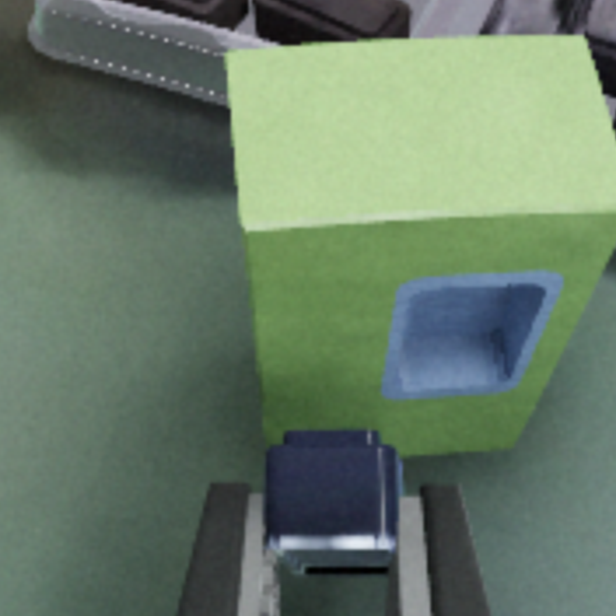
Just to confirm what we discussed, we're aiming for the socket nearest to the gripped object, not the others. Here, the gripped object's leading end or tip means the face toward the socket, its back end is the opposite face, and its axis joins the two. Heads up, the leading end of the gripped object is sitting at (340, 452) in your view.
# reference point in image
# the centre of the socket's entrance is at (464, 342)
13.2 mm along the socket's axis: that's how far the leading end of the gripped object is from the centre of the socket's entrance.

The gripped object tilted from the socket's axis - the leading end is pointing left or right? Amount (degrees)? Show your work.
Leading end at (340, 452)
10 mm back along its center line: (339, 536)
If it were straight, that would be at (348, 534)
The difference has a component of 10.0 px left
At about 8.6 px/mm, that's 10.0 / 8.6 = 1.2 mm
Its back end leans asin(1.2 / 10) = 7° that way, so its leading end points right
Answer: 7° right

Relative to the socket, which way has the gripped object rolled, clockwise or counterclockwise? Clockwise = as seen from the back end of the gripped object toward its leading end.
Counterclockwise

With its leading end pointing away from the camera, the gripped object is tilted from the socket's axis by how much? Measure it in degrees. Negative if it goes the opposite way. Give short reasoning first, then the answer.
If it were straight, the gripped object would be seen about 70° from end-on
It's seen about 77° from end-on
Its back end leans 77 - 70 = 7° away from the camera, so its leading end points towards the camera
Answer: -7
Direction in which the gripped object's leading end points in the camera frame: [0.02, -0.99, 0.11]
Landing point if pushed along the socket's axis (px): (329, 352)
